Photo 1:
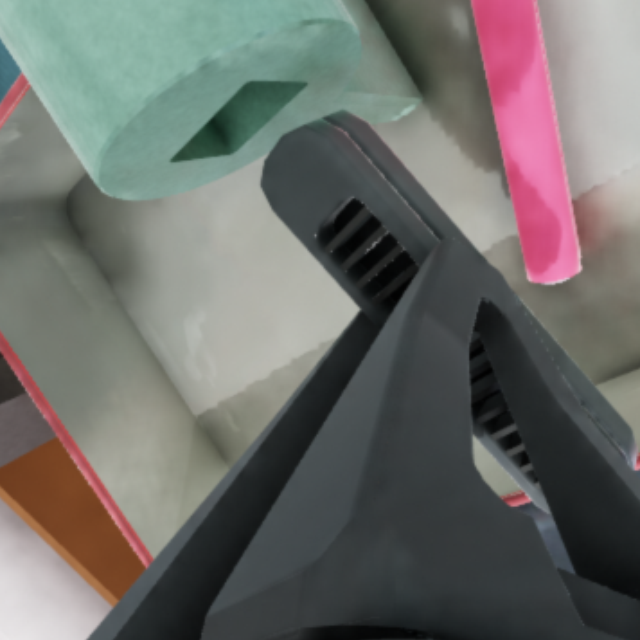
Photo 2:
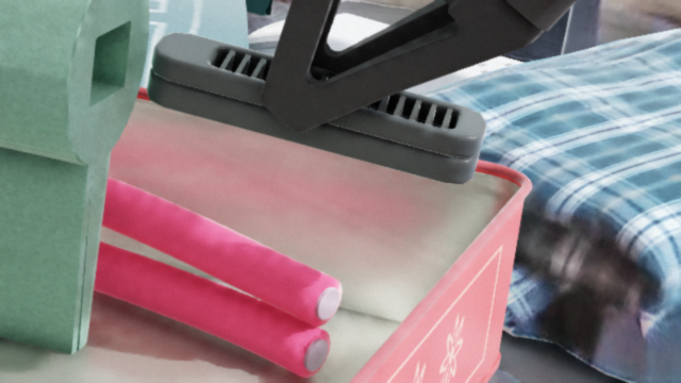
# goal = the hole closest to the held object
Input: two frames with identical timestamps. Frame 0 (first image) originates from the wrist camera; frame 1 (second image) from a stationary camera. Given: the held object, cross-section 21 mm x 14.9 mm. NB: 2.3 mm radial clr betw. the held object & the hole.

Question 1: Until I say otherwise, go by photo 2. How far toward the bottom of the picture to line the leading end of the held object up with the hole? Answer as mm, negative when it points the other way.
2.2

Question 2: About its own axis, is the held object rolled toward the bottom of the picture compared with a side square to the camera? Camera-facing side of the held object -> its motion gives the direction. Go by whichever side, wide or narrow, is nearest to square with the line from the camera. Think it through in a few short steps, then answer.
Across its leading end, its midline runs from (149, 87) to (158, 39)
Square to the camera, that would run from (146, 89) to (160, 37)
So it's rolled about 25° toward the bottom of the picture
Answer: Yes

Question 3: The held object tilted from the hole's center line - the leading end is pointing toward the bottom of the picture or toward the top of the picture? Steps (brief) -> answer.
Leading end at (153, 63)
50 mm back along its center line: (327, 110)
If it were straight, that would be at (324, 99)
The difference has a component of 10.0 px toward the bottom of the picture
At about 3.66 px/mm, that's 10.0 / 3.66 = 2.7 mm
Its back end leans asin(2.7 / 50) = 3° that way, so its leading end points toward the top of the picture
Answer: Up

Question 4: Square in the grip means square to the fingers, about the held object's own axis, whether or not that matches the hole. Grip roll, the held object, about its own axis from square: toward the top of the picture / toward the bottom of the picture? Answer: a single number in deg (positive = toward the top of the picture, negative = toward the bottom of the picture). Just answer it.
-4

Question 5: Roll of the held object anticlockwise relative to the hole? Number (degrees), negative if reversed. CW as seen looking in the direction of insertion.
8

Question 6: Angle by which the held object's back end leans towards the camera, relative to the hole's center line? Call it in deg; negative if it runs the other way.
-9

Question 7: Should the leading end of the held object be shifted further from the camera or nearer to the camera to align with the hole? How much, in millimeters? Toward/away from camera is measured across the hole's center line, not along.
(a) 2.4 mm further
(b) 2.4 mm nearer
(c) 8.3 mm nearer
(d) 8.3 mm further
c

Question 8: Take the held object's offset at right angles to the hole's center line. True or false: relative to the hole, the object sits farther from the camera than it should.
True
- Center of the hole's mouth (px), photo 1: (239, 122)
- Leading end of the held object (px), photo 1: (294, 138)
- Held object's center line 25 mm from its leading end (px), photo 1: (381, 237)
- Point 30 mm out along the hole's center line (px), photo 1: (321, 252)
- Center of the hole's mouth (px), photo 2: (110, 63)
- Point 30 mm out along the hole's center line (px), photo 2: (212, 84)
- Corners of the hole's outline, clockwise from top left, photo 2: (95, 38), (131, 19), (124, 86), (89, 107)
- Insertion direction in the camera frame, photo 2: [-0.95, -0.21, 0.24]
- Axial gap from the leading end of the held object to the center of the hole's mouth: 9.4 mm
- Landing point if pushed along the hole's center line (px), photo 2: (122, 57)
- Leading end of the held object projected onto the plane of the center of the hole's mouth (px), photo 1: (268, 95)

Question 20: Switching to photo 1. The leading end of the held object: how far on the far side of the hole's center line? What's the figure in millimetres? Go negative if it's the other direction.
-4.5
